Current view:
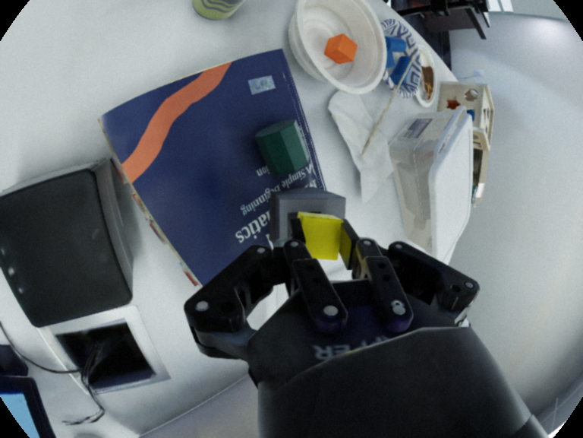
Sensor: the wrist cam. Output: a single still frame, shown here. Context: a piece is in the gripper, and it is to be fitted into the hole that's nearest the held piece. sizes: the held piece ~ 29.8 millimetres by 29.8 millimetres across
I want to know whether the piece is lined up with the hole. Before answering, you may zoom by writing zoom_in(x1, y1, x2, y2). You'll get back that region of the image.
zoom_in(250, 190, 350, 290)
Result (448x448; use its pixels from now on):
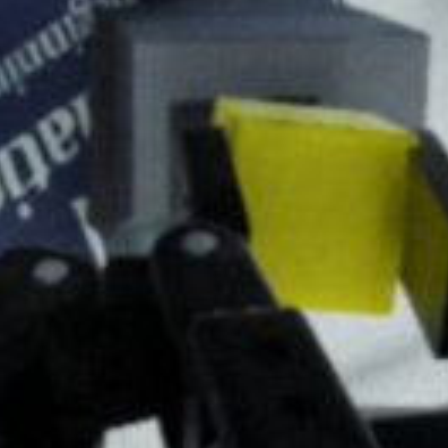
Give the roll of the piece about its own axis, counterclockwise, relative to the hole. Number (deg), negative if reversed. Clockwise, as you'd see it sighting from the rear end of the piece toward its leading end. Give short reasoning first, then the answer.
Across its leading end, its midline runs from (275, 263) to (295, 104)
Matched to the hole, that would run from (284, 263) to (285, 103)
So it's rolled about 7° clockwise
=> -7
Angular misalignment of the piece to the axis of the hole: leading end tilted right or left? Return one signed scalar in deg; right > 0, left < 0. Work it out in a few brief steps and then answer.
Leading end at (285, 185)
20 mm back along its center line: (306, 207)
If it were straight, that would be at (316, 219)
The difference has a component of 9.8 px left
At about 5.79 px/mm, that's 9.8 / 5.79 = 1.7 mm
Its rear end leans asin(1.7 / 20) = 5° that way, so its leading end points right
=> 5
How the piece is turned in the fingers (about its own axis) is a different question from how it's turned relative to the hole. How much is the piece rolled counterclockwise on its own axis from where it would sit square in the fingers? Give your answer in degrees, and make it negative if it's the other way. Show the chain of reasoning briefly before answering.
Across its leading end, its midline runs from (275, 263) to (295, 104)
Square in the fingers, that would run from (284, 263) to (286, 103)
So it's rolled about 7° clockwise
=> -7
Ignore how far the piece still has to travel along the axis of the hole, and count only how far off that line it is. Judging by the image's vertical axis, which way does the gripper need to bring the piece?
Down
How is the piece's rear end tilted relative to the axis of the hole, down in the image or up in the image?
up
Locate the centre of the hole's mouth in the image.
(244, 174)
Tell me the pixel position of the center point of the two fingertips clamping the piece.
(303, 181)
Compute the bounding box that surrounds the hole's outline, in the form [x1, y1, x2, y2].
[168, 96, 320, 251]
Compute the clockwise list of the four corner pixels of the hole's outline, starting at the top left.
(168, 101), (320, 96), (314, 242), (168, 251)
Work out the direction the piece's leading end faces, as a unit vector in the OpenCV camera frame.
[-0.08, -0.13, 0.99]
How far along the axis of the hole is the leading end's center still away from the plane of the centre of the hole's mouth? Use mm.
19.0 mm
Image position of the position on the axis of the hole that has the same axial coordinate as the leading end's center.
(266, 202)
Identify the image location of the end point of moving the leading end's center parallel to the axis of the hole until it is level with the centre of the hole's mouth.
(261, 158)
